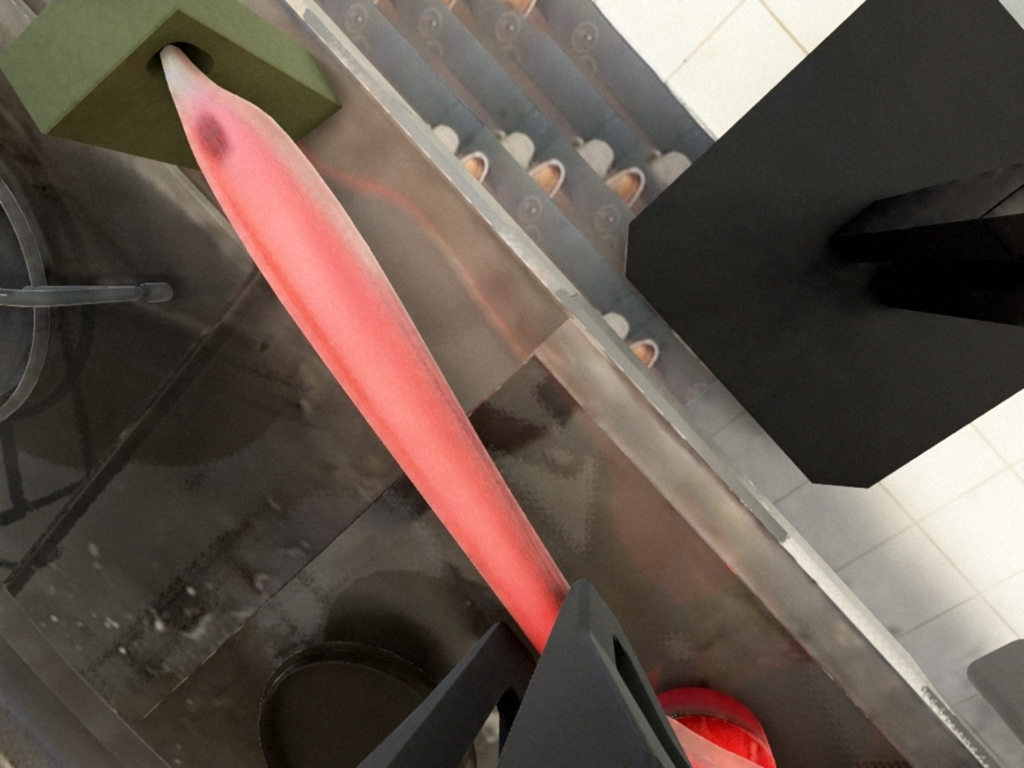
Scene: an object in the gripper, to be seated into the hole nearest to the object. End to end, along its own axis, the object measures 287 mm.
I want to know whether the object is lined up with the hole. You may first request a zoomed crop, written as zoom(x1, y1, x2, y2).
zoom(30, 0, 300, 270)
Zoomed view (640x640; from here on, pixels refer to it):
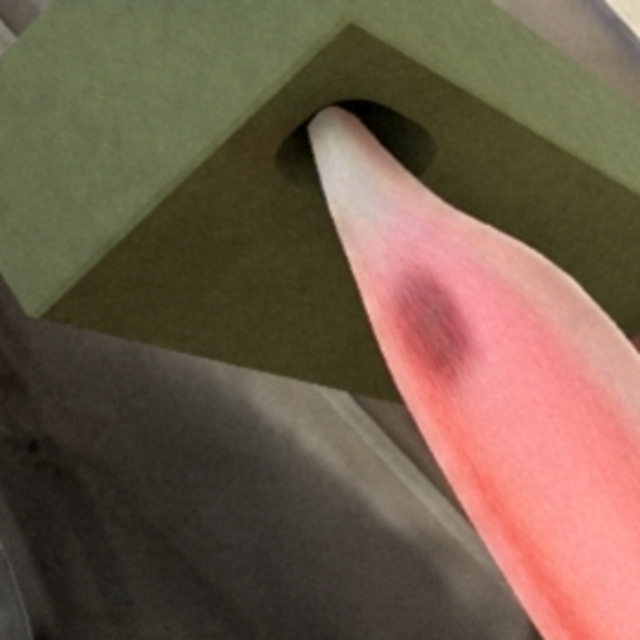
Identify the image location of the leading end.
(333, 126)
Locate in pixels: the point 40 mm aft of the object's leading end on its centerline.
(574, 484)
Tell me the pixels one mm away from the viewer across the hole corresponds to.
7.2
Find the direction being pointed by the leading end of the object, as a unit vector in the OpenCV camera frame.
[-0.55, -0.83, -0.06]
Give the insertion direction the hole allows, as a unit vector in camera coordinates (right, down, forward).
[-0.49, -0.87, -0.10]
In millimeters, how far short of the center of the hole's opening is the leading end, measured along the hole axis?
1 mm
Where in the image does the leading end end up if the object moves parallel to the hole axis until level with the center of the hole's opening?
(326, 115)
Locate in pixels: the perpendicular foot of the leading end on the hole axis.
(365, 166)
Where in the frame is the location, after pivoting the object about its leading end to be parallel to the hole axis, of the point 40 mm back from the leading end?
(557, 502)
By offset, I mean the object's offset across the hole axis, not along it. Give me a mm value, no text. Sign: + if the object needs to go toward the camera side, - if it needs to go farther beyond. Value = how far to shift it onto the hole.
-7
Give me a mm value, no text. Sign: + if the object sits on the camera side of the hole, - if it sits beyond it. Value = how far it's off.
7
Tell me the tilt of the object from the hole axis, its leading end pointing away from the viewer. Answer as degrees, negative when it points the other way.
3
